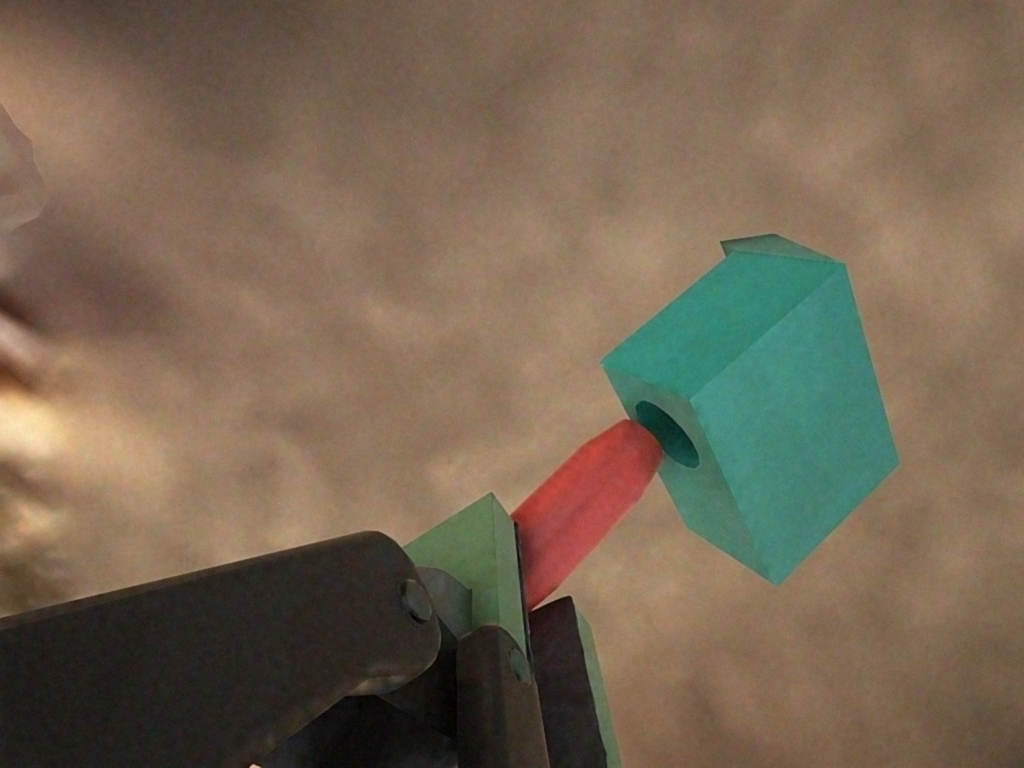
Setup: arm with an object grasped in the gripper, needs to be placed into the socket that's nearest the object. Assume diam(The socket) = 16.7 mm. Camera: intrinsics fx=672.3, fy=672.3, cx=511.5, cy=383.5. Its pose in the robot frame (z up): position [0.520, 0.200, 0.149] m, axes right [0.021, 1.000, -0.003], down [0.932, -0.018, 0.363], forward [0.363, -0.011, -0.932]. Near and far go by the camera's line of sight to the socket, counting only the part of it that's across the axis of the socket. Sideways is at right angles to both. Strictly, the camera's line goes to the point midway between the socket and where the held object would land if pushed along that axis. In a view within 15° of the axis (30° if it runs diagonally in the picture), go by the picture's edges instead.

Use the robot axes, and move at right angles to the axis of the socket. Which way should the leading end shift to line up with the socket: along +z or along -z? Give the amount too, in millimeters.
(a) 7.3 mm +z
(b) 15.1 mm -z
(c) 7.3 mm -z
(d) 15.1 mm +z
a

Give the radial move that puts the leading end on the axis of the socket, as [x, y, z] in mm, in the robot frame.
[-3.4, 2.0, 7.3]

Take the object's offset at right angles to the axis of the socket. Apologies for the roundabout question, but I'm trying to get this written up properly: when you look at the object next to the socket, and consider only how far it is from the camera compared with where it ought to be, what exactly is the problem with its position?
It's too far from the camera

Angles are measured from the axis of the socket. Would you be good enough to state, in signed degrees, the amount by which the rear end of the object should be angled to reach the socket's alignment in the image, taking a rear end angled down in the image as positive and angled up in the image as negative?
-4.3°

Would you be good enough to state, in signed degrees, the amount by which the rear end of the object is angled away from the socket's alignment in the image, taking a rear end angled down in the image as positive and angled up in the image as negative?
+4.3°

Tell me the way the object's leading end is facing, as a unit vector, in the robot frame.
[-0.43, 0.70, -0.57]

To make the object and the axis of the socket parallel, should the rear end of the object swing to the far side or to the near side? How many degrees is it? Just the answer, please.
8.2 degrees to the far side

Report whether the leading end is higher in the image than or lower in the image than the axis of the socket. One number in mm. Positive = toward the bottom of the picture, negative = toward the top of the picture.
-2.4

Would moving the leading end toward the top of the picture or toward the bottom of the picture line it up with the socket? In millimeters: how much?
2.4 mm down

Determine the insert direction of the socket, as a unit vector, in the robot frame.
[-0.47, 0.77, -0.43]
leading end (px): (640, 441)
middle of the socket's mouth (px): (666, 434)
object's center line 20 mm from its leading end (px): (576, 507)
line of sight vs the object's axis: 64.0 degrees
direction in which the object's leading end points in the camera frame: [0.70, -0.62, 0.37]
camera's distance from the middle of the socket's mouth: 13.5 cm
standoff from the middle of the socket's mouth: 2.3 mm
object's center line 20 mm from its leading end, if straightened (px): (568, 503)
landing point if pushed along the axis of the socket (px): (648, 434)
